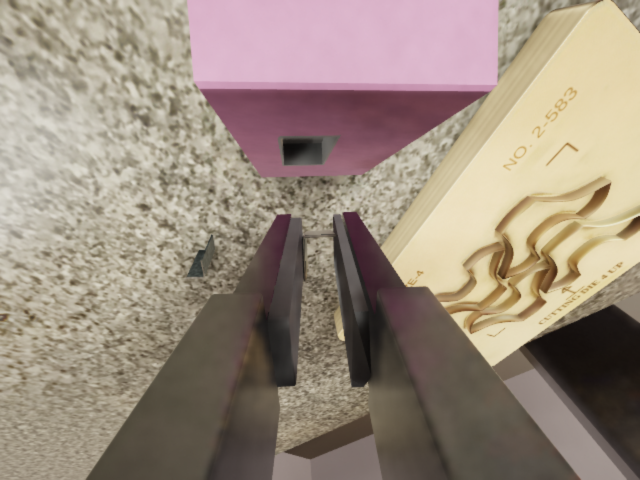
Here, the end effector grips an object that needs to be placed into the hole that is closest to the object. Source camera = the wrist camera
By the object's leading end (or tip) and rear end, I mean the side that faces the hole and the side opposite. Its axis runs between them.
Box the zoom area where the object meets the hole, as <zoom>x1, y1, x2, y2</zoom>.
<zoom>170, 100, 410, 340</zoom>
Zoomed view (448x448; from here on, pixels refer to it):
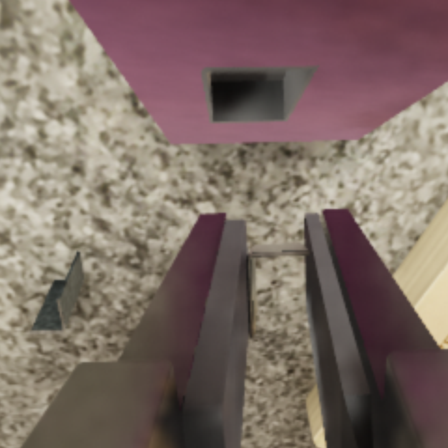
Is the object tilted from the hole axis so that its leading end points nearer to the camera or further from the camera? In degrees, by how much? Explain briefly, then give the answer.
If it were straight, the object would be seen about 93° from end-on
It's seen about 93° from end-on
Its rear end leans 93 - 93 = 0°
Answer: 0 degrees
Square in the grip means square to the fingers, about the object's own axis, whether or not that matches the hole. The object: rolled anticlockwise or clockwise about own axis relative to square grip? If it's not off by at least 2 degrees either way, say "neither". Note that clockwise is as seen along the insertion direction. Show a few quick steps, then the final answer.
Across its leading end, its midline runs from [248, 248] to [305, 245]
Square in the fingers, that would run from [248, 248] to [305, 246]
So it's rolled about 1° clockwise
Answer: neither
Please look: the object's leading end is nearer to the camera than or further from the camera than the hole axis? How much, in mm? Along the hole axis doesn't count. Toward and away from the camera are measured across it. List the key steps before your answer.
Leading end at [277, 247], hole at [253, 100]
Gap along the axis ≈ 22.7 mm
Pushed straight in, it lands at [270, 104]
Its miss has a component of 4.8 px further from the camera
Scale that way ≈ 1.63 px/mm
Offset = 4.8 / 1.63 = 2.9 mm
Answer: 2.9 mm further
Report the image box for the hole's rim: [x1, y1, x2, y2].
[205, 69, 312, 121]
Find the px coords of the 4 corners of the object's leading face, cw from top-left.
[250, 244], [300, 242], [313, 250], [245, 253]
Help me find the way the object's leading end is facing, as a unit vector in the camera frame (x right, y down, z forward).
[-0.04, -1.00, -0.08]
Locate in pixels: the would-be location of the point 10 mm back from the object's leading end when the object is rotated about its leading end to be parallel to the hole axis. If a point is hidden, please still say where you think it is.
[279, 307]
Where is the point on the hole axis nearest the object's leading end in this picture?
[260, 248]
